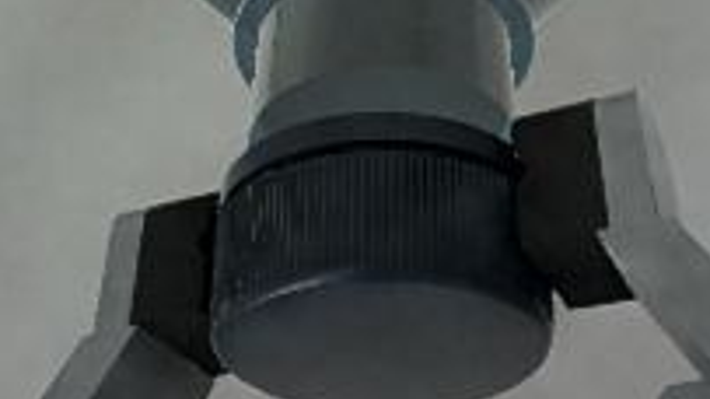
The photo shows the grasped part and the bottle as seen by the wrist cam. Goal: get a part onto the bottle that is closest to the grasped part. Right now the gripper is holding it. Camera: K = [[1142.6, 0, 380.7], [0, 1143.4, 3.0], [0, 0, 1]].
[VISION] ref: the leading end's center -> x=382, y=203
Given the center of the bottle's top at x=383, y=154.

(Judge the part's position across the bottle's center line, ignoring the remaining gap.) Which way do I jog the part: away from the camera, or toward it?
toward
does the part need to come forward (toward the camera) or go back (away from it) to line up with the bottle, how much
forward, 5.1 mm
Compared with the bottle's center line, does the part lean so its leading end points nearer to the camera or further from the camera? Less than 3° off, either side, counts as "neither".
nearer
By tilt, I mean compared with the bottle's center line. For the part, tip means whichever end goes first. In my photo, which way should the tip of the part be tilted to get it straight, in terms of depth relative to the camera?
Away from the camera
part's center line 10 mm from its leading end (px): x=382, y=280
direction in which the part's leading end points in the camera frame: [0.00, -0.77, 0.64]
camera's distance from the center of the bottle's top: 13.8 cm
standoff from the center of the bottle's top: 3.5 mm
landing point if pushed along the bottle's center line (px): x=383, y=179
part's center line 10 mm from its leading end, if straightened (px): x=382, y=276
